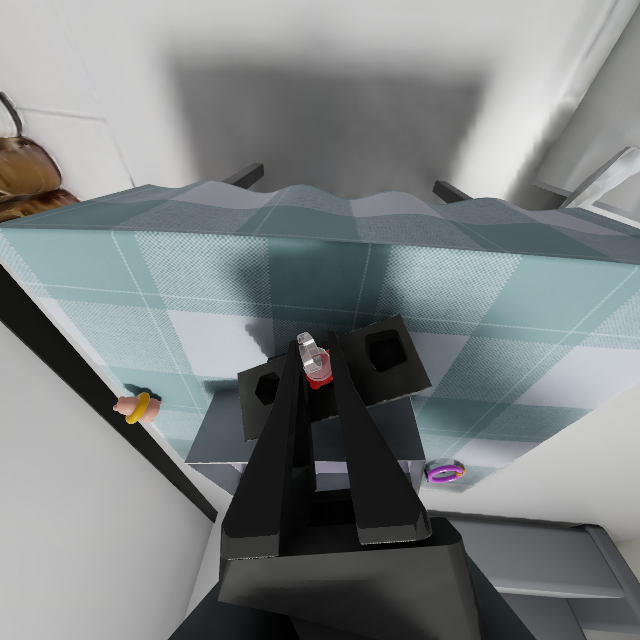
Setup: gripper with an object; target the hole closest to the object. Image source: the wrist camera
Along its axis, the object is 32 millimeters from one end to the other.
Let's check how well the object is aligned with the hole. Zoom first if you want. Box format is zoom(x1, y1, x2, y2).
zoom(260, 330, 360, 430)
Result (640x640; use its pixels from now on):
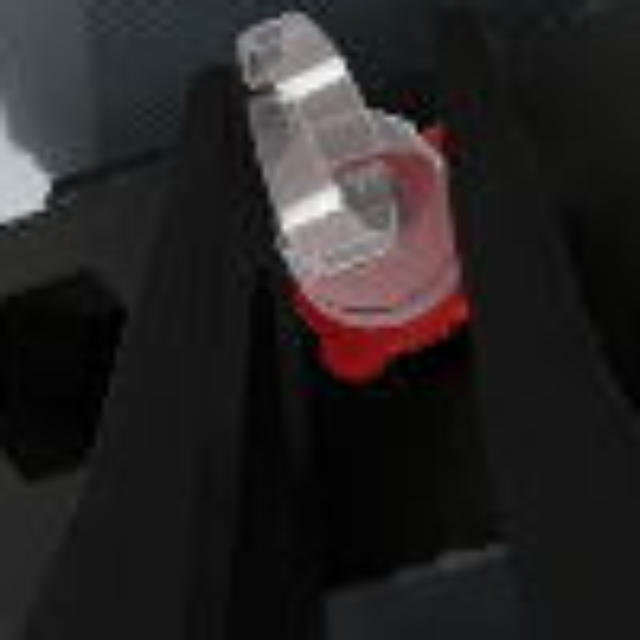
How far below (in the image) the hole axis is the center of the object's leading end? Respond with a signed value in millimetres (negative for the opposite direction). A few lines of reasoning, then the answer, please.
Leading end at (398, 250), hole at (406, 256)
Gap along the axis ≈ 3.3 mm
Pushed straight in, it lands at (409, 255)
Its miss has a component of 1.5 px up in the image
Scale that way ≈ 11.02 px/mm
Offset = 1.5 / 11.02 = 0.1 mm
=> -0.1
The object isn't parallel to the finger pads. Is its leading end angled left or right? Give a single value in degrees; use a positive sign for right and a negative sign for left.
8
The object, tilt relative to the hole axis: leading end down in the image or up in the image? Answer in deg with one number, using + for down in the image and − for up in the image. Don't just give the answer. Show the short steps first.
Leading end at (398, 250)
30 mm back along its center line: (278, 94)
If it were straight, that would be at (267, 195)
The difference has a component of 97.9 px up in the image
At about 13.64 px/mm, that's 97.9 / 13.64 = 7.2 mm
Its tail end leans asin(7.2 / 30) = 14° that way, so its leading end points down in the image
=> 14
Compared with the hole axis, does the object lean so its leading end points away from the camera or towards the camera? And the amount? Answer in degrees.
towards, 6°
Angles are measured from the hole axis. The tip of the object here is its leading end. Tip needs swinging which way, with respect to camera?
Away from the camera.
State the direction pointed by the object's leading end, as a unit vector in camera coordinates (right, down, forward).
[0.31, 0.55, 0.78]
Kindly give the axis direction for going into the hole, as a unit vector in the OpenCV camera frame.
[0.33, 0.32, 0.89]
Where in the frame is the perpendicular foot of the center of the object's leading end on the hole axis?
(395, 251)
